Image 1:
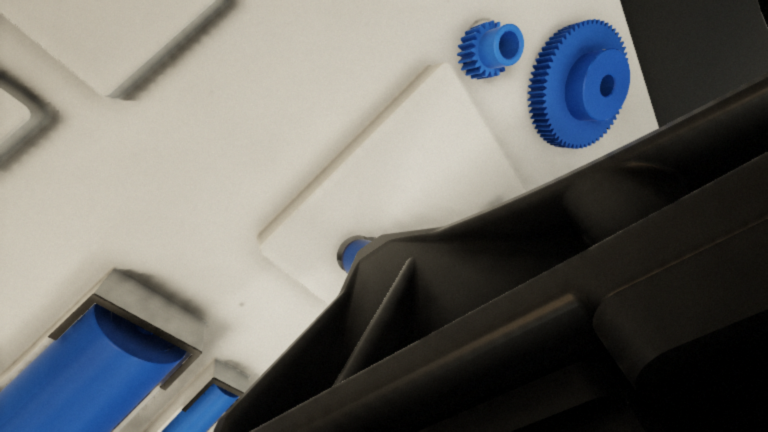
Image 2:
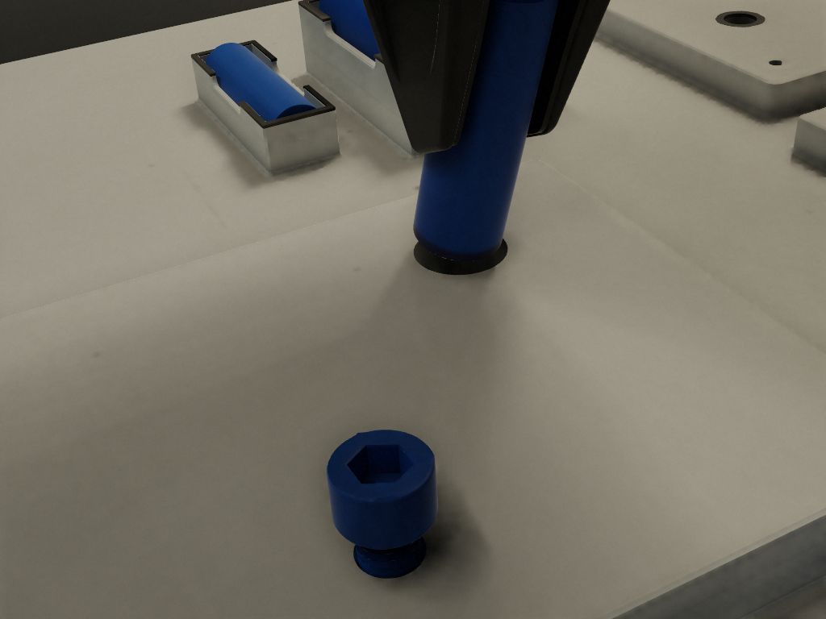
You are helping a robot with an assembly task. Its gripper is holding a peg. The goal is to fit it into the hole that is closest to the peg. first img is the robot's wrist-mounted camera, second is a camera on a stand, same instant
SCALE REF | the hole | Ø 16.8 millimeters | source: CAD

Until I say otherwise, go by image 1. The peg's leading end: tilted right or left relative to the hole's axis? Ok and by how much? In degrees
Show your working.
Leading end at [359, 258]
10 mm back along its center line: [369, 261]
If it were straight, that would be at [367, 267]
The difference has a component of 2.5 px right
At about 2.46 px/mm, that's 2.5 / 2.46 = 1.0 mm
Its back end leans asin(1.0 / 10) = 6° that way, so its leading end points left
So: left, 6°
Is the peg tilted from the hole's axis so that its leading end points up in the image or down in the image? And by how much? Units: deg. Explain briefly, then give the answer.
Leading end at [359, 258]
10 mm back along its center line: [369, 261]
If it were straight, that would be at [367, 267]
The difference has a component of 5.3 px up in the image
At about 2.38 px/mm, that's 5.3 / 2.38 = 2.2 mm
Its back end leans asin(2.2 / 10) = 13° that way, so its leading end points down in the image
So: down, 13°
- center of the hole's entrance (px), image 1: [356, 254]
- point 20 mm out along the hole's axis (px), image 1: [373, 274]
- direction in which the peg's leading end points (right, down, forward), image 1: [-0.47, -0.02, 0.88]
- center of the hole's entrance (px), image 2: [460, 249]
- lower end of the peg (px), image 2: [457, 233]
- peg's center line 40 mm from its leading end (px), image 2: [498, 34]
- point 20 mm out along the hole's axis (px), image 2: [456, 148]
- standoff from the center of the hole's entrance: 3.2 mm
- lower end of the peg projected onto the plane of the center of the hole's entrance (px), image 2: [457, 249]
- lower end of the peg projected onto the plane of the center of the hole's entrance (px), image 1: [356, 255]
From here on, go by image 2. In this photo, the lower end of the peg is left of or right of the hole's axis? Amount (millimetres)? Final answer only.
left, 0.4 mm
